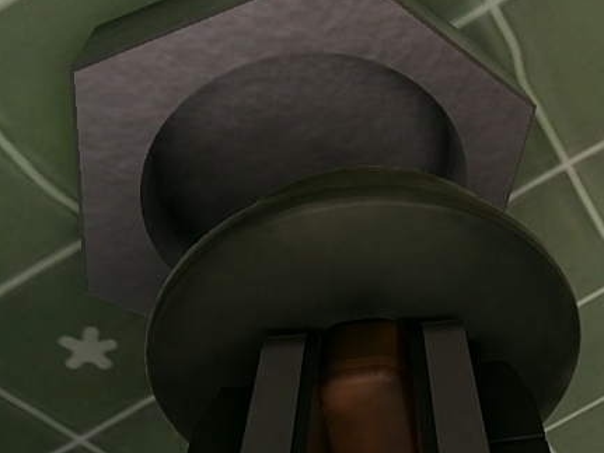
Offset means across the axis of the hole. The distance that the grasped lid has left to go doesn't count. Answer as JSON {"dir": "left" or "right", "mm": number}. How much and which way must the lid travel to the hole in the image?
{"dir": "left", "mm": 7.0}
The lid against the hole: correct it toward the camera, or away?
toward the camera
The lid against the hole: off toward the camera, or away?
away
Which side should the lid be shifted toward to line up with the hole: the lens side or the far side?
the lens side
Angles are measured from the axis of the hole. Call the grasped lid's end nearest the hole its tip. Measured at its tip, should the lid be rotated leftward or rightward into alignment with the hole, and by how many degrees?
Leftward, 7°
